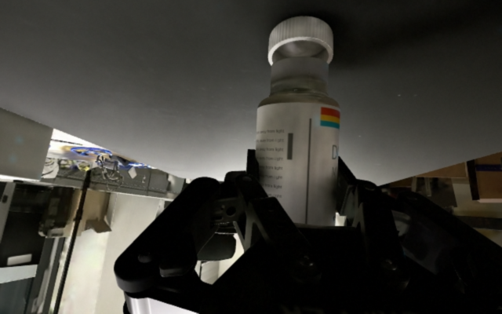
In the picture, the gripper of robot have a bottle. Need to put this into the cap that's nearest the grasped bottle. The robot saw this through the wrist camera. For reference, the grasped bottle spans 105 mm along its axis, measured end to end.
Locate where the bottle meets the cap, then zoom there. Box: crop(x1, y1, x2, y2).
crop(140, 0, 450, 310)
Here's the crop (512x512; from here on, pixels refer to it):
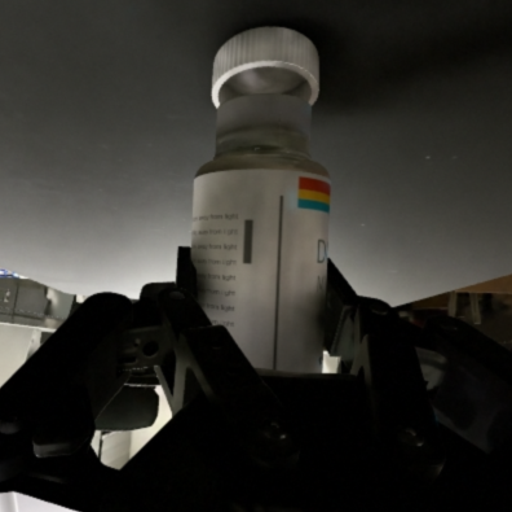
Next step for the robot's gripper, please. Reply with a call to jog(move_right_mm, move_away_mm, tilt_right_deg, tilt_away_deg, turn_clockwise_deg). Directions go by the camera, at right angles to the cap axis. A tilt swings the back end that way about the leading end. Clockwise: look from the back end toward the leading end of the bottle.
jog(0.0, 0.0, 0, -13, 0)
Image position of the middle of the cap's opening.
[263, 97]
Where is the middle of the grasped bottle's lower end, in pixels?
[263, 111]
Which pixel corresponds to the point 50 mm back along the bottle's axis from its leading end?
[257, 244]
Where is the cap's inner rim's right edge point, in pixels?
[311, 95]
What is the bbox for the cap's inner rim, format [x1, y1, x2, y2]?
[218, 66, 311, 121]
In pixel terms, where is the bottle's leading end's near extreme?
[263, 93]
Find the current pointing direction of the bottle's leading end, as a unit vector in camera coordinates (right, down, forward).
[0.04, -1.00, -0.01]
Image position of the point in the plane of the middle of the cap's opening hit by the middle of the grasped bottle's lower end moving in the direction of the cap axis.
[263, 97]
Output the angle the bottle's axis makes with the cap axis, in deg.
13 degrees
